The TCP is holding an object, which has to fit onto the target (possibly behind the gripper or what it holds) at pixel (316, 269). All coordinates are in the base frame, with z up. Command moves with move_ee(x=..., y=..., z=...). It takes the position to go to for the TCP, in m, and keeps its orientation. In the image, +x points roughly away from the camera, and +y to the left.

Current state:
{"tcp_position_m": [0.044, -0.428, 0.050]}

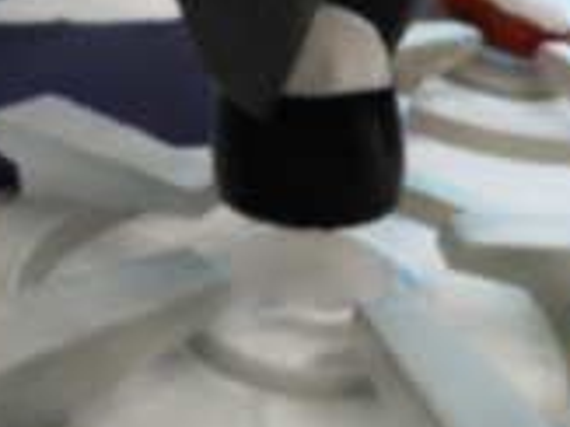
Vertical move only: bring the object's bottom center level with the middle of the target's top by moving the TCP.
move_ee(x=0.044, y=-0.428, z=0.033)

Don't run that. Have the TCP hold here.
move_ee(x=0.044, y=-0.428, z=0.050)
